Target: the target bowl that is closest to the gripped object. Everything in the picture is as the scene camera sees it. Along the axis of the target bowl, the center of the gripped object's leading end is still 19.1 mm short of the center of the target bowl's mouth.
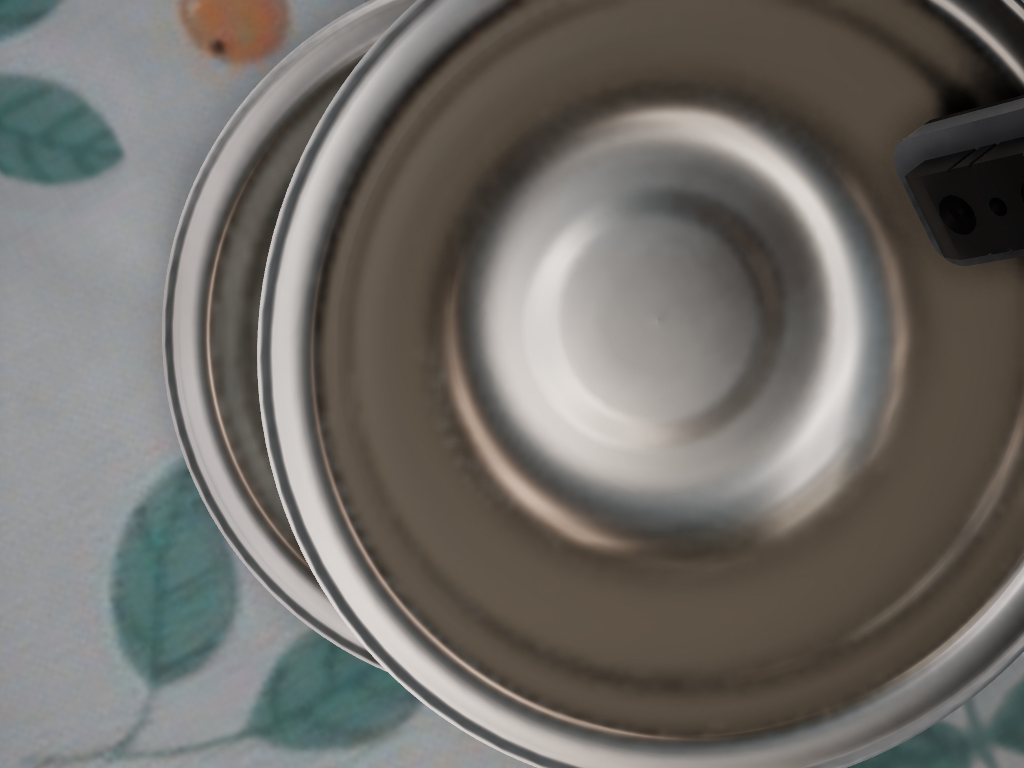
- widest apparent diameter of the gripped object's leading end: 423 px
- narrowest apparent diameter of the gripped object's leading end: 407 px
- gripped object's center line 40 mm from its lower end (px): [713, 351]
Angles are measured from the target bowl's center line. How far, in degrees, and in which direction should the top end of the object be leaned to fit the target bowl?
9° to the left
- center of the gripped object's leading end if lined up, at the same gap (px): [533, 313]
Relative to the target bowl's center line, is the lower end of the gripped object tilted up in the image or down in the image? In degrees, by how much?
up, 14°
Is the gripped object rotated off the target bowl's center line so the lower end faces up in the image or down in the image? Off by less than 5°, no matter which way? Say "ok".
up
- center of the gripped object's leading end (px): [655, 318]
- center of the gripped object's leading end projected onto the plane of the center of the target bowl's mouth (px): [649, 330]
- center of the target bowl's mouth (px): [533, 325]
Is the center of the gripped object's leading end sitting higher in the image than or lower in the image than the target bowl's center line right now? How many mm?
lower, 1 mm
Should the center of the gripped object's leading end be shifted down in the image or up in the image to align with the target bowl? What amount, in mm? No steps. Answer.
up, 1 mm
